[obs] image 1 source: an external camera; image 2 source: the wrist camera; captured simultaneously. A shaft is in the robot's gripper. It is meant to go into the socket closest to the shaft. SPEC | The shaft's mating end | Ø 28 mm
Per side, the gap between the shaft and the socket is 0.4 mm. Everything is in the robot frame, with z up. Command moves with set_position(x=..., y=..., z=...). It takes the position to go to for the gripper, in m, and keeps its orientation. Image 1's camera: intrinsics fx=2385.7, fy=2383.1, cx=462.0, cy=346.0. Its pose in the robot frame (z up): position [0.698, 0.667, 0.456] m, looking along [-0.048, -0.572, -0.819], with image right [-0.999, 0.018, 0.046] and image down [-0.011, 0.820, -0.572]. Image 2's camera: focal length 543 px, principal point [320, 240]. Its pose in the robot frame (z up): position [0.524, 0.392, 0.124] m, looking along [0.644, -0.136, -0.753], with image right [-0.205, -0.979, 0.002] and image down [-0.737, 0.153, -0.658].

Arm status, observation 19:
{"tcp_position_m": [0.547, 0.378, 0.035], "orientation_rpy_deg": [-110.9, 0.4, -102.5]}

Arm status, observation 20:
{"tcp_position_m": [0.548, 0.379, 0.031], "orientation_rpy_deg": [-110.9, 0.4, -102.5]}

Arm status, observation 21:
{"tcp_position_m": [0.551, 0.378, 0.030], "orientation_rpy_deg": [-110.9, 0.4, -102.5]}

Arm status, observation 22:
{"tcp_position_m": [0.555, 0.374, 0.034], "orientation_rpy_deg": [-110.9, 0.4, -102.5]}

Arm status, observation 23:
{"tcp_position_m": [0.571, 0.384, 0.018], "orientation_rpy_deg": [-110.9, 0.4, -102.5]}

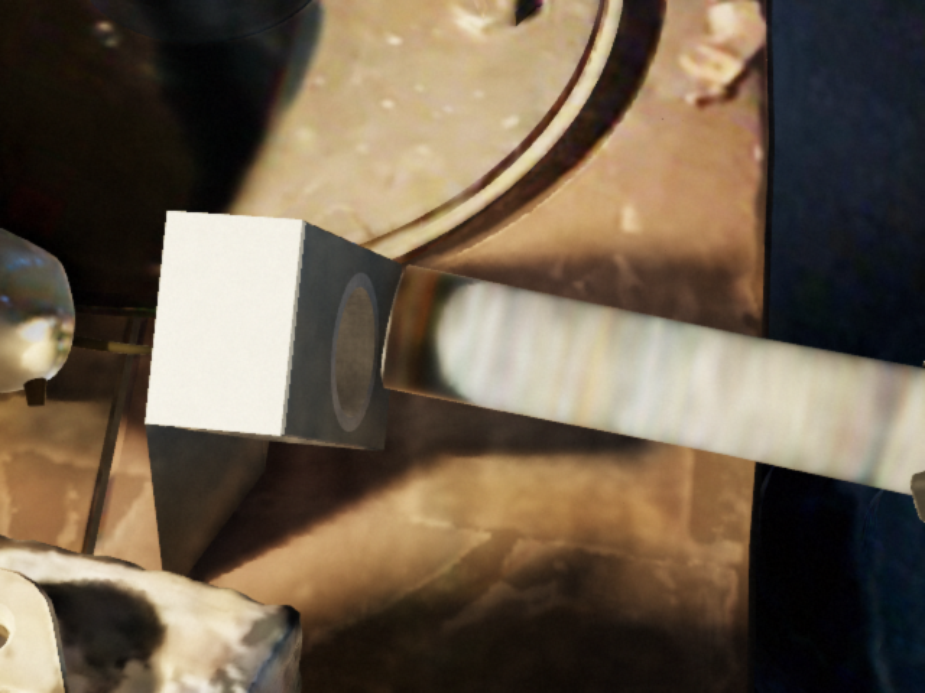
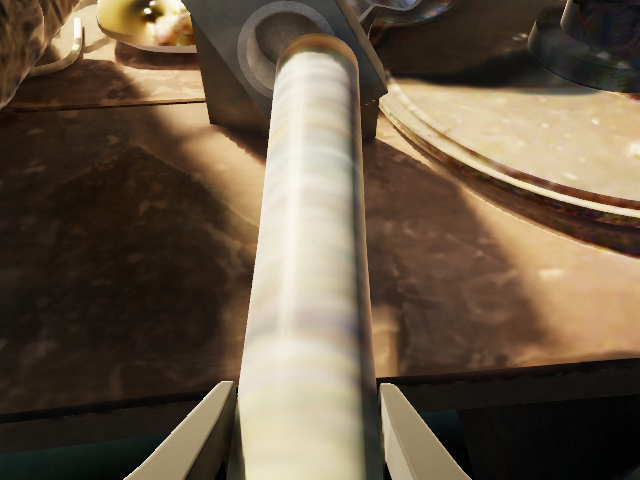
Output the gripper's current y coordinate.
0.384 m
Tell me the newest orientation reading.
[-110.9, 0.4, -102.5]
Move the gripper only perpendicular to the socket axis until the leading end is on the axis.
set_position(x=0.574, y=0.394, z=0.021)
